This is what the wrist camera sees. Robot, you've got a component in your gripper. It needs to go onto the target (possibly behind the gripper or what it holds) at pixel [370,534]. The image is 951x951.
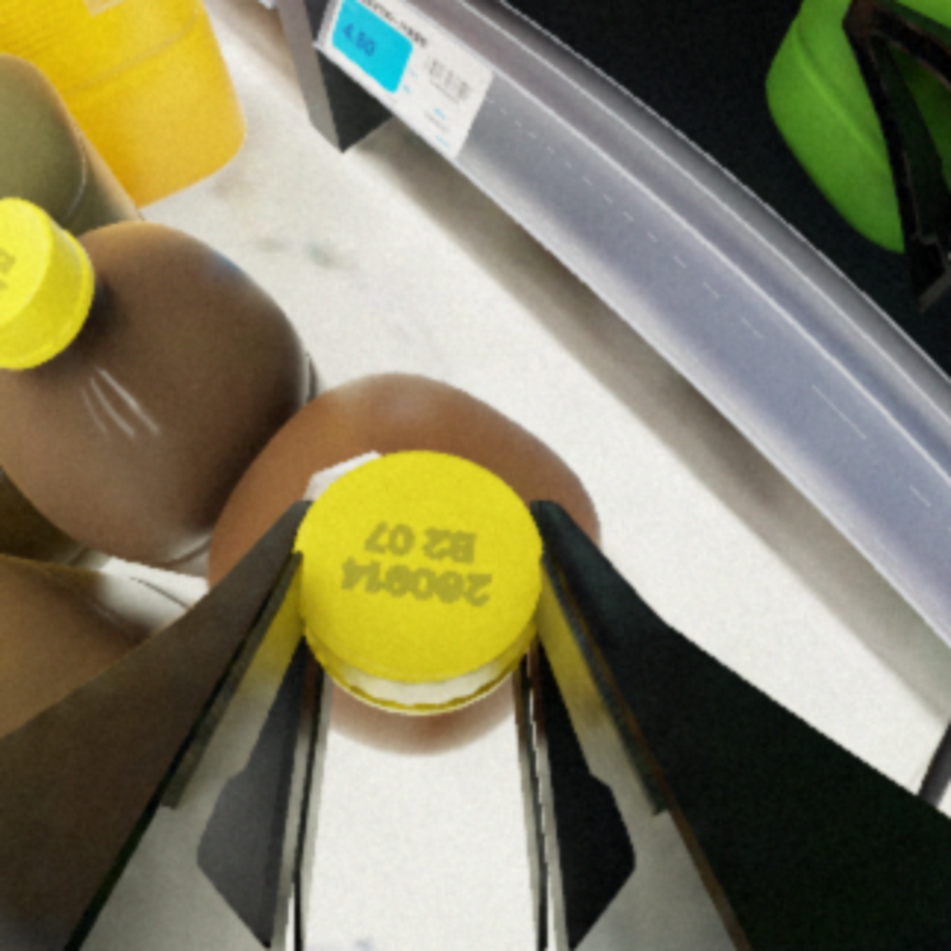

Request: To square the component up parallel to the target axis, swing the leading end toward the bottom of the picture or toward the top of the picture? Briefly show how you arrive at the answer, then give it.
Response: Leading end at (419, 600)
10 mm back along its center line: (418, 577)
If it were straight, that would be at (415, 599)
The difference has a component of 22.4 px toward the top of the picture
At about 7.97 px/mm, that's 22.4 / 7.97 = 2.8 mm
Its tail end leans asin(2.8 / 10) = 16° that way, so its leading end points toward the bottom of the picture
Answer: up
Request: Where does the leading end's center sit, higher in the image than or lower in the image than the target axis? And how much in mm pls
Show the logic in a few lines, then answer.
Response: Leading end at (419, 600), target at (370, 534)
Gap along the axis ≈ 8.3 mm
Pushed straight on, it lands at (422, 601)
Its miss has a component of 67.1 px toward the bottom of the picture
Scale that way ≈ 6.63 px/mm
Offset = 67.1 / 6.63 = 10.1 mm
Answer: 10.1 mm lower
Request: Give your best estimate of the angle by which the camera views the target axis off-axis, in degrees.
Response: 9
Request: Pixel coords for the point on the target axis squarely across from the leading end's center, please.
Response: (363, 527)
